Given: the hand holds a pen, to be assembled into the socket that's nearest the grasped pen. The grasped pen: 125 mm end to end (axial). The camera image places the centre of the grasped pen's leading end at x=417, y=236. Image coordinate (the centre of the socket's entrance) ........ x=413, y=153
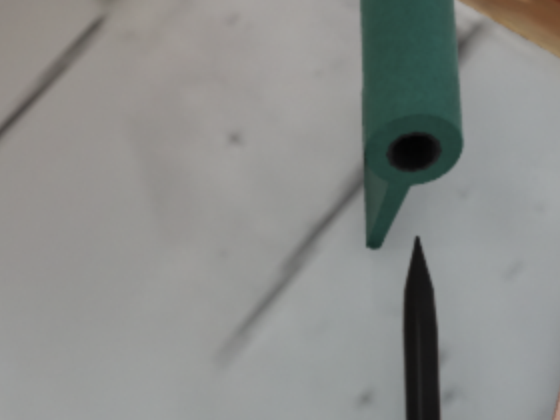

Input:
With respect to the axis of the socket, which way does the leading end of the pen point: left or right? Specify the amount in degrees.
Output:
right, 1°

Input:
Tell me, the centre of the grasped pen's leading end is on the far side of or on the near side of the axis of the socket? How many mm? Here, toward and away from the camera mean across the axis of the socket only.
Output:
far side, 1.7 mm

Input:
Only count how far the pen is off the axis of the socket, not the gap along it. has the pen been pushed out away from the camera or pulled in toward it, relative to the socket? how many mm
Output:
pushed out away from the camera, 1.7 mm

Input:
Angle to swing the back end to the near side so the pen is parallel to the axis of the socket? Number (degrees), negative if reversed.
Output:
9

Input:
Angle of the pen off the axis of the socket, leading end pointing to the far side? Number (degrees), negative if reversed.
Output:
-9

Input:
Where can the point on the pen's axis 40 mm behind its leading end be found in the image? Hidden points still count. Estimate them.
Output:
x=422, y=392

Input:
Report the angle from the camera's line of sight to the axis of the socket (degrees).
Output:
51°

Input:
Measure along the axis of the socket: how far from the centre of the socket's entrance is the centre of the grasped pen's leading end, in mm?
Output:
22.6 mm

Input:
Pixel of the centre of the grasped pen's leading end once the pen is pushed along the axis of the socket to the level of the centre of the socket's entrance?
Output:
x=413, y=157
